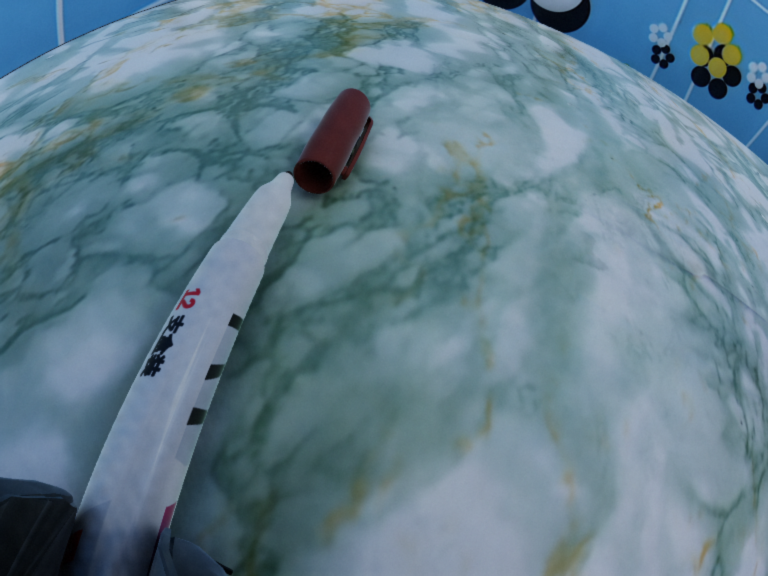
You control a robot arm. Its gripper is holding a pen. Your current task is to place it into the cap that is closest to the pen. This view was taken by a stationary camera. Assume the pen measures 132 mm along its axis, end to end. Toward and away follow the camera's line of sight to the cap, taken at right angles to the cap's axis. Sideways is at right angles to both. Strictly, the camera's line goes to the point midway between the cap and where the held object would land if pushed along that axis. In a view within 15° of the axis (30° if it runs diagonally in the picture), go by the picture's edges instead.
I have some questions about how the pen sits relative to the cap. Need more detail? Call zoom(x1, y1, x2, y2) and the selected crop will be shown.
zoom(200, 130, 370, 300)
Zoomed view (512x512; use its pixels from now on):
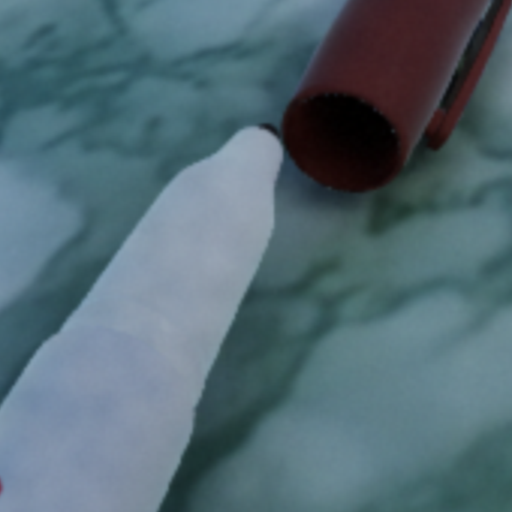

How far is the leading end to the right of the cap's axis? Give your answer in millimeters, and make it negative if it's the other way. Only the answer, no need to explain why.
-5.5

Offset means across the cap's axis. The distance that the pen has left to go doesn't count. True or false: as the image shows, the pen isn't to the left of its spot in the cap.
False

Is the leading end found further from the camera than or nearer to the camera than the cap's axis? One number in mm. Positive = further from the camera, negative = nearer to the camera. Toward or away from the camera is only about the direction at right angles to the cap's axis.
-0.3

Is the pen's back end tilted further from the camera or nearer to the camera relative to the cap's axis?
nearer

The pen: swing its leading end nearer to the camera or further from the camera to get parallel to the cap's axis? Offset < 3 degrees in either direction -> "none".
nearer

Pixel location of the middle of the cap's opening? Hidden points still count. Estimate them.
[342, 142]

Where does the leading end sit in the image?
[270, 129]

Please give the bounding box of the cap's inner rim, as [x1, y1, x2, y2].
[288, 94, 397, 188]

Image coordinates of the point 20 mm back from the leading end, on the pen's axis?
[184, 270]

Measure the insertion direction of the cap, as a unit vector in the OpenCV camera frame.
[0.17, -0.78, 0.61]

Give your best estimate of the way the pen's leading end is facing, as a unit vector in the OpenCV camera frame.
[0.08, -0.68, 0.73]

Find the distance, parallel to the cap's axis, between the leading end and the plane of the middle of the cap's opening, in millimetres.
3.1 mm

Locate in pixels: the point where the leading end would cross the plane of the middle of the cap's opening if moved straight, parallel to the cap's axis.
[284, 107]

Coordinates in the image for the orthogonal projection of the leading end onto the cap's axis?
[330, 165]
